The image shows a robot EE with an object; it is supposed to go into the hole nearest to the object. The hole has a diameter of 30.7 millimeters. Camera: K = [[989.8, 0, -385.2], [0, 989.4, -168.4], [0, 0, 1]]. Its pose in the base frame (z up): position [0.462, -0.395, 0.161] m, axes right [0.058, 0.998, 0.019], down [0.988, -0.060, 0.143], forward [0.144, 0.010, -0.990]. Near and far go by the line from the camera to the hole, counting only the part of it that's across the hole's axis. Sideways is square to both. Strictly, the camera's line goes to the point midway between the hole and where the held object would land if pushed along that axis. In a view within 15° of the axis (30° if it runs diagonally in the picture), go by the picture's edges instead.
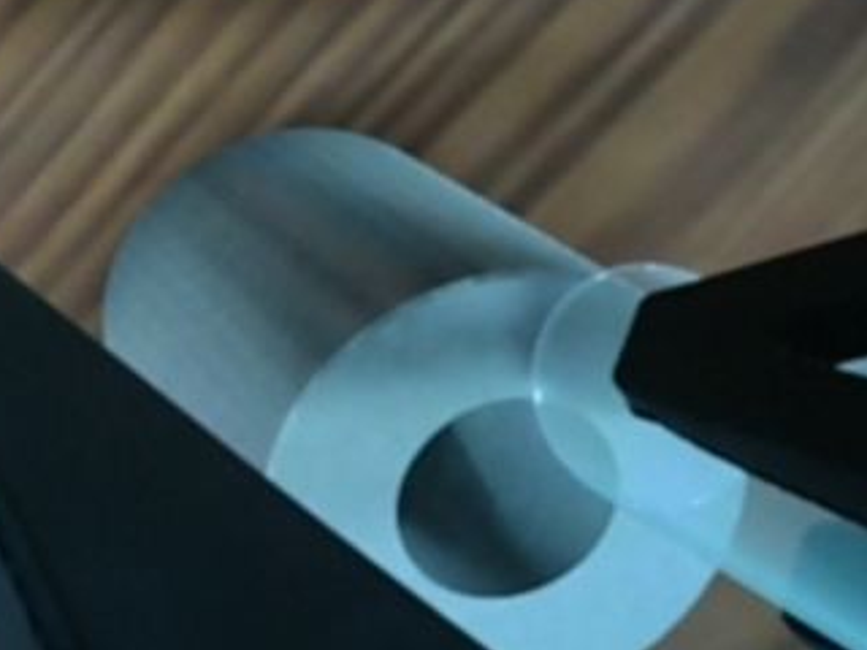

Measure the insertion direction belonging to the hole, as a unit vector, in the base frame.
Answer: [0.00, 0.00, -1.00]
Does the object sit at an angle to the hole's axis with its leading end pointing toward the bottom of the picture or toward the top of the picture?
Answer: down
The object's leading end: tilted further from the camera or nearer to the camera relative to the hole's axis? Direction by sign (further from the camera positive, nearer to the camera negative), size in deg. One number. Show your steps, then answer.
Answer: Leading end at (650, 385)
10 mm back along its center line: (741, 429)
If it were straight, that would be at (742, 446)
The difference has a component of 10.8 px nearer to the camera
At about 7.57 px/mm, that's 10.8 / 7.57 = 1.4 mm
Its rear end leans asin(1.4 / 10) = 8° that way, so its leading end points further from the camera
Answer: 8
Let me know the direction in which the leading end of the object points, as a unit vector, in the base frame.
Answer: [0.20, 0.01, -0.98]
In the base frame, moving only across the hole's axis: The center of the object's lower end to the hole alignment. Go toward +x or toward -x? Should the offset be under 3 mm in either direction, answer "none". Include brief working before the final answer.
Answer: Move toward the bottom of the picture ≈ 23.1 mm, along [0.76, -0.65, 0.00]
Move further from the camera ≈ 8.8 mm, along [0.65, 0.76, 0.00]
x: 23.1 × 0.76 + 8.8 × 0.65 = 23.3 mm
Answer: +x
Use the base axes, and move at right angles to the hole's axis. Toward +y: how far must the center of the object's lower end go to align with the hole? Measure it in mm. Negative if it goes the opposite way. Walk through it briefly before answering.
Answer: Move toward the bottom of the picture ≈ 23.1 mm, along [0.76, -0.65, 0.00]
Move further from the camera ≈ 8.8 mm, along [0.65, 0.76, 0.00]
y: 23.1 × -0.65 + 8.8 × 0.76 = -8.3 mm
Answer: -8.3
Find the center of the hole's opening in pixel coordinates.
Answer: (507, 500)
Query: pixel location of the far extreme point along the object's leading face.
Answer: (752, 460)
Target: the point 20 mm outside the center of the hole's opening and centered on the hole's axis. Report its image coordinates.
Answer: (664, 639)
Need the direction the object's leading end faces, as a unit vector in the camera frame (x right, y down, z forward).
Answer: [0.01, 0.06, 1.00]
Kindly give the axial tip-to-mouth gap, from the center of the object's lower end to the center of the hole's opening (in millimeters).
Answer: 8.6 mm
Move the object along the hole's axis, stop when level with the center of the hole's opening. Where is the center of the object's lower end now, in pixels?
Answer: (582, 340)
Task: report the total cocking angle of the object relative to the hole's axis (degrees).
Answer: 12°
